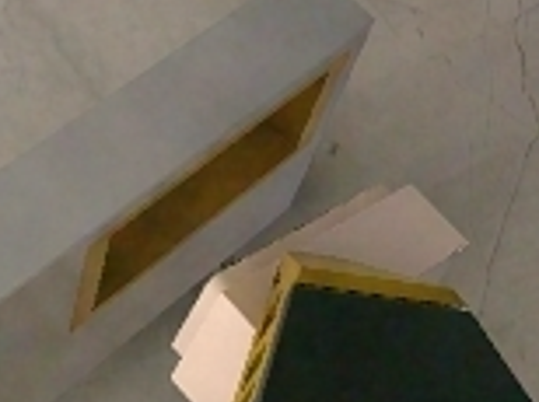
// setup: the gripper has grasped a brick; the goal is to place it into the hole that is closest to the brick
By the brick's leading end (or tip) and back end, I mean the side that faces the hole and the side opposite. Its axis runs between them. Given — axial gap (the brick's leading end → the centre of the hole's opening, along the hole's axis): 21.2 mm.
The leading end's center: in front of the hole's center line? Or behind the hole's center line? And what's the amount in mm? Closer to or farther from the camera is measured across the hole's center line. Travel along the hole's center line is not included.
Can't tell exactly from this view: probably between 5.0 mm in front and 8.0 mm behind. A closer look or another angle would help.
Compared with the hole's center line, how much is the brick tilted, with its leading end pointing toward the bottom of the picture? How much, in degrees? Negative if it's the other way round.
-3.3
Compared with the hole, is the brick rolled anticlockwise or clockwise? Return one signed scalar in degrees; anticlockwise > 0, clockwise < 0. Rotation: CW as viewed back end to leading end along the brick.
-14.2
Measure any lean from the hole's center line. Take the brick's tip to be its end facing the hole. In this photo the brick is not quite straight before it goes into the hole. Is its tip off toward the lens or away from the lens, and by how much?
Away from the lens, 3.9°
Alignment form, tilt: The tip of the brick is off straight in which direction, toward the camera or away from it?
The tip is off straight by 3.9° away from the camera.
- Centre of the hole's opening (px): (213, 188)
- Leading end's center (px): (281, 261)
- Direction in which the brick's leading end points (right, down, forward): [-0.67, -0.70, 0.25]
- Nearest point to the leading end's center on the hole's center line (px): (281, 254)
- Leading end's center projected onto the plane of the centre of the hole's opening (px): (213, 196)
